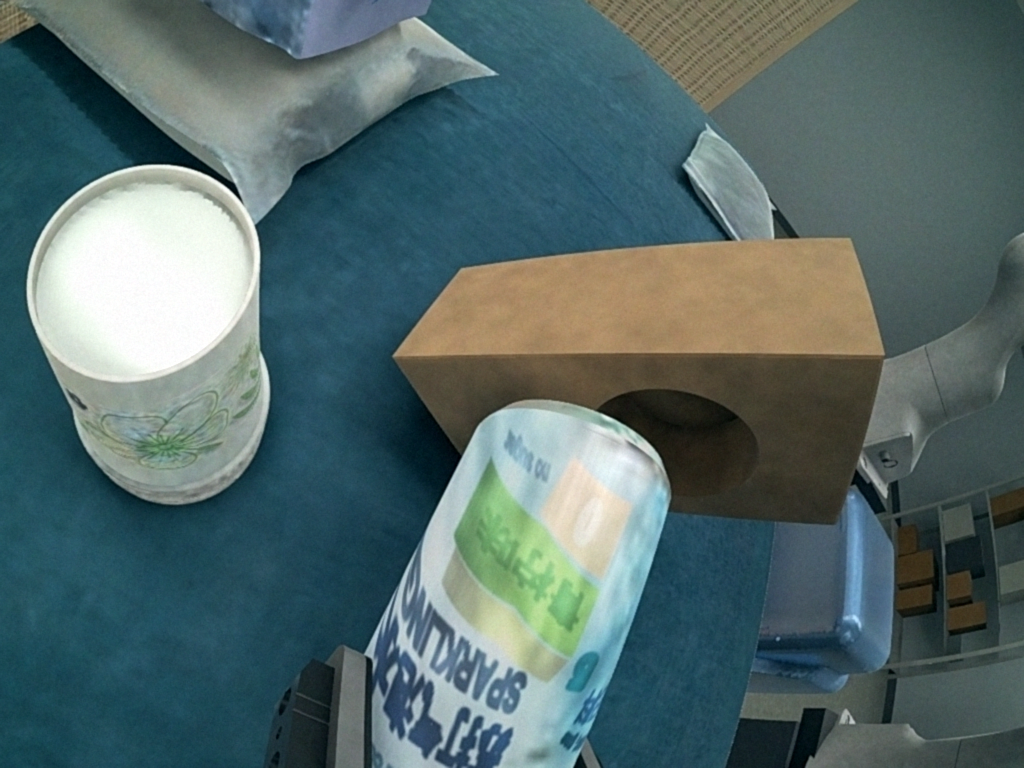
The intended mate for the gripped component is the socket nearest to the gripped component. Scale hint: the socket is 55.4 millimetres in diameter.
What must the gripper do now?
Swing the gripped component's tail end 7 degrees toward the camera, pivoting on its leading end. Move the gripped component 26.2 mm right and 13.9 mm away from the camera. Then push it straight in.
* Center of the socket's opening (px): (672, 450)
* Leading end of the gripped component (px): (578, 450)
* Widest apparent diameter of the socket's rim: 173 px
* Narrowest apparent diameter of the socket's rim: 104 px
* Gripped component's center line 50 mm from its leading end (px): (507, 625)
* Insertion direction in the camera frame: [0.38, -0.72, 0.59]
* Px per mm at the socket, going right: 3.1
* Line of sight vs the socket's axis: 55 degrees
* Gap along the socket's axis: 18.7 mm
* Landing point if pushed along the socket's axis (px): (597, 400)
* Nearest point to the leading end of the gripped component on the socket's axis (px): (659, 501)
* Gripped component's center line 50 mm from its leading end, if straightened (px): (508, 623)
